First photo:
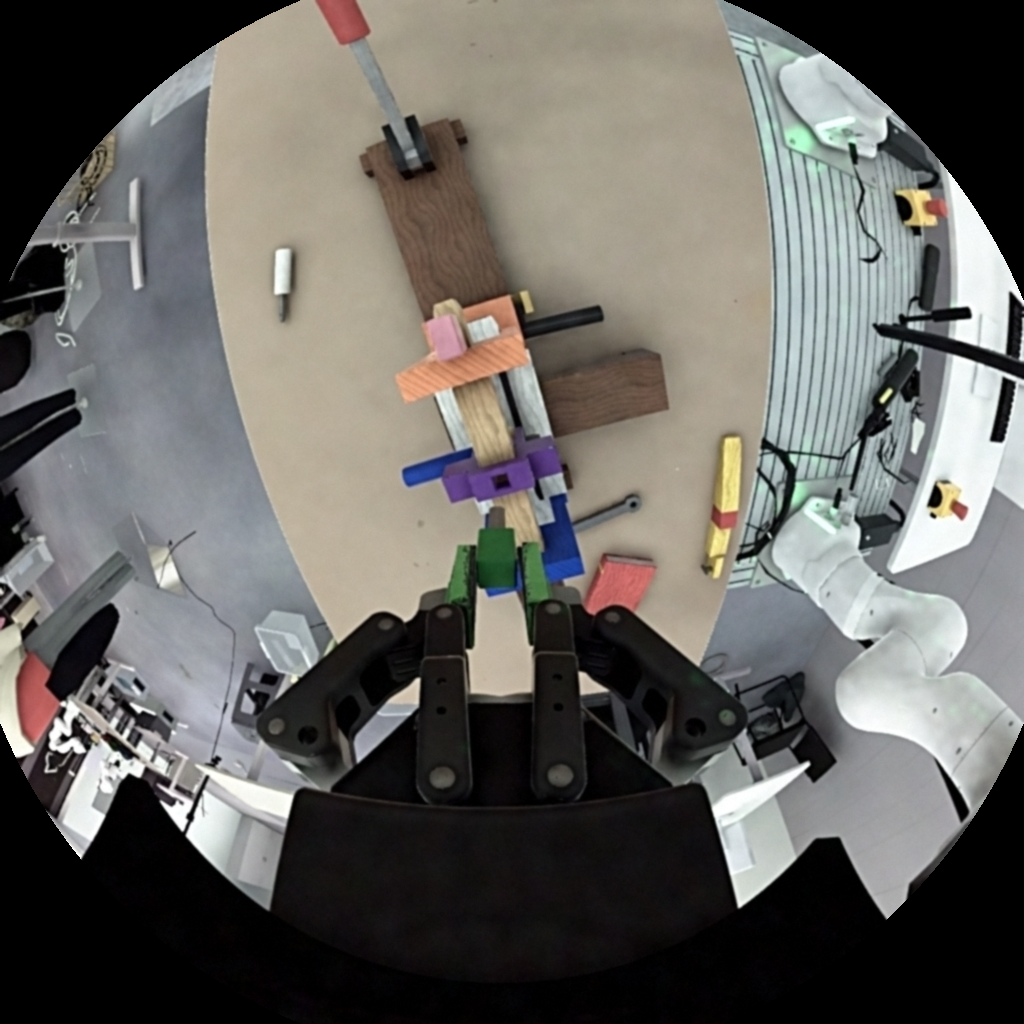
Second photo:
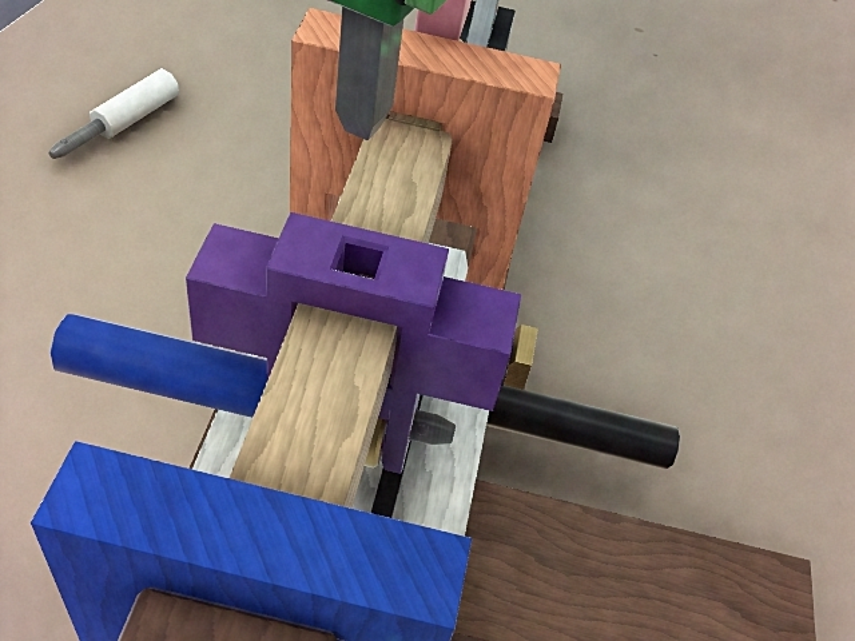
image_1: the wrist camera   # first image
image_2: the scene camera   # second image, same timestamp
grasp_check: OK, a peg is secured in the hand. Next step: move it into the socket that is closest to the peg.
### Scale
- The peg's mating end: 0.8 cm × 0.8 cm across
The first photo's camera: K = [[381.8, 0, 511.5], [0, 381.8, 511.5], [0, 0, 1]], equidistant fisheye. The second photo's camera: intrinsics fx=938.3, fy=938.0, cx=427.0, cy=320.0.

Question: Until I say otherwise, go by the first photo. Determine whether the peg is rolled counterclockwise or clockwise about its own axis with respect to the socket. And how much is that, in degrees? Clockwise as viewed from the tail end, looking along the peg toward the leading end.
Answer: Clockwise, 16°
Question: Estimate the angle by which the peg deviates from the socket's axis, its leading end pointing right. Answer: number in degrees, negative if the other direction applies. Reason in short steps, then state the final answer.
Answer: Leading end at [497, 510]
50 mm back along its center line: [496, 572]
If it were straight, that would be at [496, 573]
The difference has a component of 0.9 px right
At about 2.53 px/mm, that's 0.9 / 2.53 = 0.4 mm
Its tail end leans asin(0.4 / 50) = 0° that way
Answer: 0
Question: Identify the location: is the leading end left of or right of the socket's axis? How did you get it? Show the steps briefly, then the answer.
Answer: Leading end at [497, 510], socket at [501, 482]
Gap along the axis ≈ 33.4 mm
Pushed straight in, it lands at [497, 481]
Its miss has a component of 3.6 px left
Scale that way ≈ 1.72 px/mm
Offset = 3.6 / 1.72 = 2.1 mm
Answer: Left
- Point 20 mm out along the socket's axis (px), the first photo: [501, 498]
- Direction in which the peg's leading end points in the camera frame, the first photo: [-0.03, -0.50, 0.87]
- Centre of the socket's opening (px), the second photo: [359, 257]
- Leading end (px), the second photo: [362, 129]
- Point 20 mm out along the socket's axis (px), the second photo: [366, 187]
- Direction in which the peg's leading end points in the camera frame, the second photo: [-0.13, 0.64, 0.76]
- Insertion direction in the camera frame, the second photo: [-0.12, 0.64, 0.76]
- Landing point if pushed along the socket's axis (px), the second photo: [351, 253]
